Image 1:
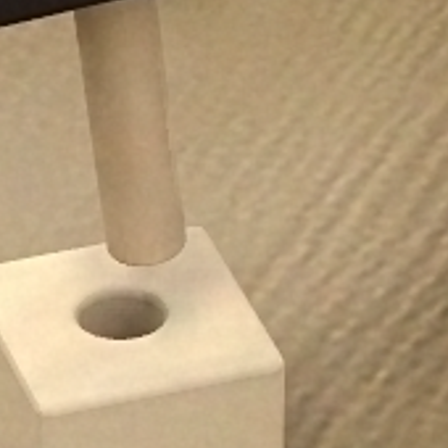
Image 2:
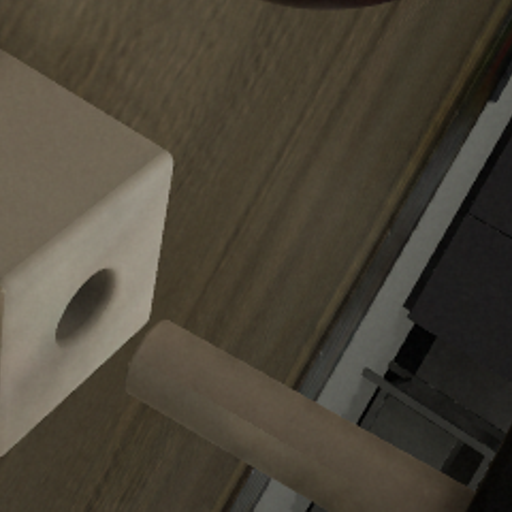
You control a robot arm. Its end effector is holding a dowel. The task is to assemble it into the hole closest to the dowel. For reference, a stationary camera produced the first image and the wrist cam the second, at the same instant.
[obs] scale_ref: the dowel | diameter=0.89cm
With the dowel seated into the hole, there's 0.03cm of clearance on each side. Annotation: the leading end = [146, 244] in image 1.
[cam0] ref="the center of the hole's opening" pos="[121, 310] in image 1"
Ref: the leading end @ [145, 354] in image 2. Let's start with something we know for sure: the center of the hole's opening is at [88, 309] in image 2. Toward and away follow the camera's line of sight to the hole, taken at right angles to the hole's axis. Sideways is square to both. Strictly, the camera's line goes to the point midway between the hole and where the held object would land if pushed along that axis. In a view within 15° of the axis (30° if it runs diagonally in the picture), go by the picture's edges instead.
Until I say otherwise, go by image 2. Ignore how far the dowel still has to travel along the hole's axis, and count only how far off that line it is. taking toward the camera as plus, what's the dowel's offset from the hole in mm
+3 mm
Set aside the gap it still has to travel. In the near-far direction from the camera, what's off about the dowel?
It's too near the camera.
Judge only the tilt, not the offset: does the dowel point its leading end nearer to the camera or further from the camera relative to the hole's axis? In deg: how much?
nearer, 2.8 degrees
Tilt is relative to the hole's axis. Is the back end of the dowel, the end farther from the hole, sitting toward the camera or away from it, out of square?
Away from it
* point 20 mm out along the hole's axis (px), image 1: [117, 157]
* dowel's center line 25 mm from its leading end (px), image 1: [121, 52]
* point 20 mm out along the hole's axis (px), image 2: [230, 408]
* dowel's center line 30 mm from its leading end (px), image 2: [396, 498]
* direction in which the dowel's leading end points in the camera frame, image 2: [-0.84, -0.42, 0.34]
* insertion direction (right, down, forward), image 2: [-0.79, -0.47, 0.40]
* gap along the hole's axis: 10 mm
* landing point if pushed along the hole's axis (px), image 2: [76, 306]
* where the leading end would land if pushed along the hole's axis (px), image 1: [148, 318]
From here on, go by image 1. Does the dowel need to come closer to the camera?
No.
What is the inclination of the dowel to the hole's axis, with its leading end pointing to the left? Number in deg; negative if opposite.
-5.3
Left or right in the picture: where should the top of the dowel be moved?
Right
